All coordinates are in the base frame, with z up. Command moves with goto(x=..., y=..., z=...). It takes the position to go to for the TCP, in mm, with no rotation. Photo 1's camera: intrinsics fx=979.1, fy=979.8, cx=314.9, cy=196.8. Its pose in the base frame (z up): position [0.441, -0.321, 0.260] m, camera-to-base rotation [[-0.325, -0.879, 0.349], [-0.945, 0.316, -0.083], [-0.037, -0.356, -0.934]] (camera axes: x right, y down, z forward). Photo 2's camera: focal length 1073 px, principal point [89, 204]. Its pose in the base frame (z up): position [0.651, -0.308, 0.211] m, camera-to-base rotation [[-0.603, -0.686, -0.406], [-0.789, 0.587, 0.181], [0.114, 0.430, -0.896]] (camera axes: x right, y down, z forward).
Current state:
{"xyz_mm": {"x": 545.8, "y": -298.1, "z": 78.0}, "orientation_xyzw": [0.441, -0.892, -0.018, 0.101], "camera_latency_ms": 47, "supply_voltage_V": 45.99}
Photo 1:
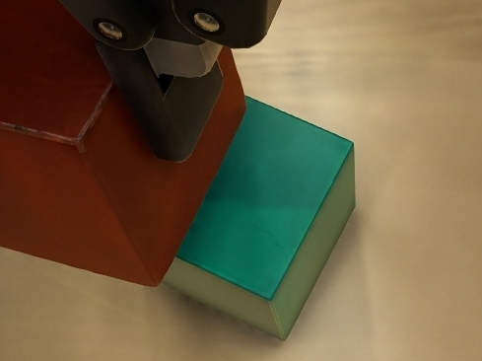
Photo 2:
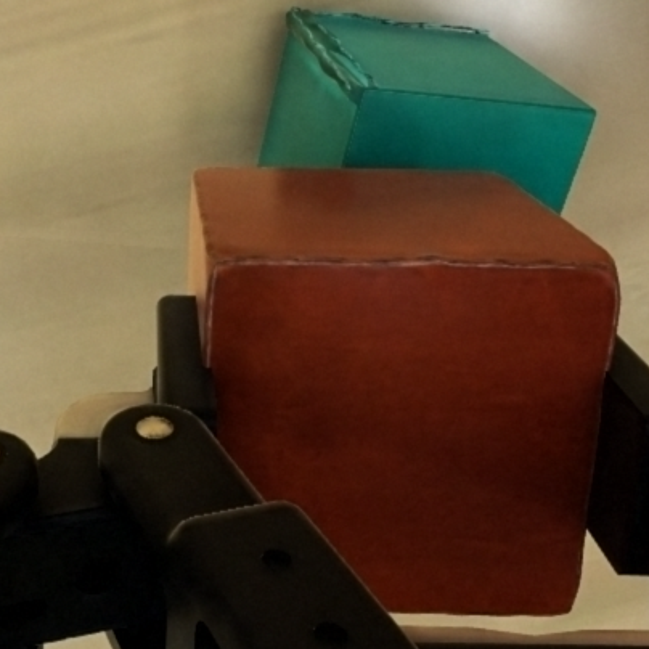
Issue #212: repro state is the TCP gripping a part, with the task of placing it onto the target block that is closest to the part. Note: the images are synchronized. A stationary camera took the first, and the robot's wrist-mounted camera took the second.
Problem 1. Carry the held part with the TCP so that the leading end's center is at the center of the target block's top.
goto(x=539.7, y=-323.5, z=65.2)
